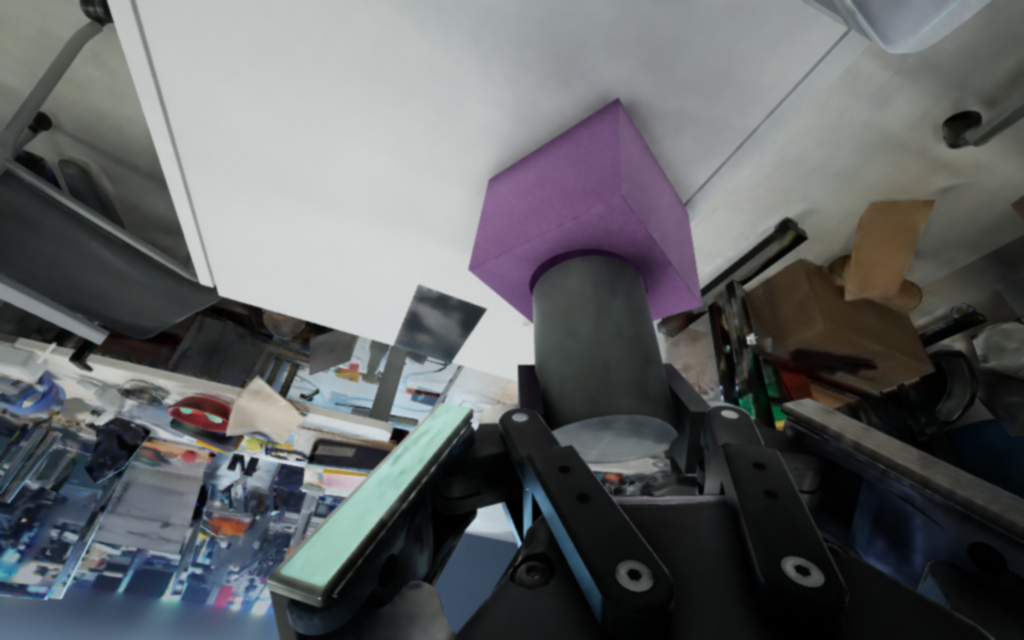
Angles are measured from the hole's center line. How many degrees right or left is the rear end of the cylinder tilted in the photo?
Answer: 7° right.

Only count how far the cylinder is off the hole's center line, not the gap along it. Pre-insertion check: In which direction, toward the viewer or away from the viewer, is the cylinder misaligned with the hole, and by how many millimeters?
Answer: Toward the viewer, 2.8 mm

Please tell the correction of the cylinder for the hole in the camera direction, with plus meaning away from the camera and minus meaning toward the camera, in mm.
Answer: +2.8 mm

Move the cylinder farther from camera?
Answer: Yes
